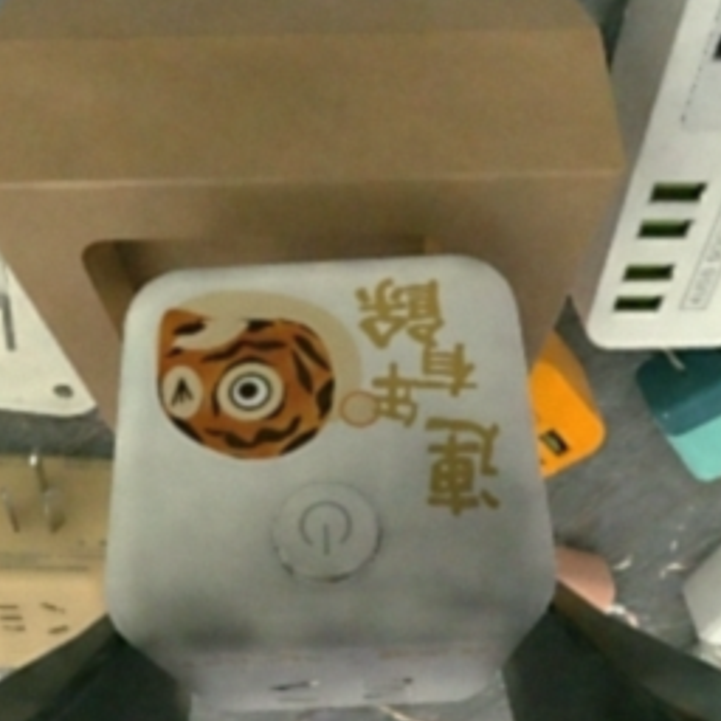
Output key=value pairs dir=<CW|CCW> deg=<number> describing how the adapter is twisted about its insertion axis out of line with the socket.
dir=CCW deg=2
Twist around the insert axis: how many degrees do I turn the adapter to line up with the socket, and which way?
2°, clockwise
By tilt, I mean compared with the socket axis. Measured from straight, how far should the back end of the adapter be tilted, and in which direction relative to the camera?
3°, away from the camera
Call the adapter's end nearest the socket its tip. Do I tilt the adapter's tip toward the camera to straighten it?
Yes.
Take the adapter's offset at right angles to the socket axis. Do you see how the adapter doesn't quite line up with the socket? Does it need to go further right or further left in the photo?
It needs to go further left.
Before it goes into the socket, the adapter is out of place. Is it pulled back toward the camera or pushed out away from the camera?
Pulled back
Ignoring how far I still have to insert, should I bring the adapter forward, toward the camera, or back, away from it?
I should bring it back.
